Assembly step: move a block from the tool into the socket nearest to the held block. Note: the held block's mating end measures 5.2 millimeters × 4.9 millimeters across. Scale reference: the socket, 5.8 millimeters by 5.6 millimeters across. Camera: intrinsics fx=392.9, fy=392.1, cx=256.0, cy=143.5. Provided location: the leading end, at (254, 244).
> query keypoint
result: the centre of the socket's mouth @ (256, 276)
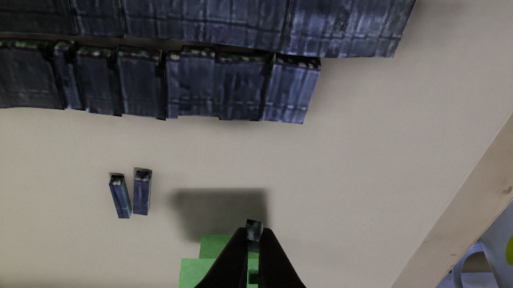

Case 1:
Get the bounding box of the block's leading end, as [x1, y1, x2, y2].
[244, 234, 263, 253]

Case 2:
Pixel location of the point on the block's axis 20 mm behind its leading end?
(248, 231)

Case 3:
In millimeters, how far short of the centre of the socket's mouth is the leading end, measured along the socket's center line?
Hard to tell from nearly end-on: roughly 20 to 37 mm. A look from the side would help.

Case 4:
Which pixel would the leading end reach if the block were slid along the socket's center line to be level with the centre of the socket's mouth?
(258, 265)

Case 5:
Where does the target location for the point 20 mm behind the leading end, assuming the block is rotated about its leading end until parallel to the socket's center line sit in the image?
(250, 225)

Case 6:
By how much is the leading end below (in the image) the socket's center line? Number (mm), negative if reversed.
-4.0

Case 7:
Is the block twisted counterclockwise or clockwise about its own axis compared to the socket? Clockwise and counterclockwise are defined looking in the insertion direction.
clockwise

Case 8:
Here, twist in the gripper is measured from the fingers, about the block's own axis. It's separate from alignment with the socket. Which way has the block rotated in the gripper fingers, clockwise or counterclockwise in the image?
Clockwise

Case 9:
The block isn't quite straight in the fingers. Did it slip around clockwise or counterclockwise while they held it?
It slipped around clockwise, 10 degrees.

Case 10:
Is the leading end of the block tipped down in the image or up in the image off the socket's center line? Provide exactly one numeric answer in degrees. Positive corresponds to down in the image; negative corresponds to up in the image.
-5

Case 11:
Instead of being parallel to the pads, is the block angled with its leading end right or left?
right
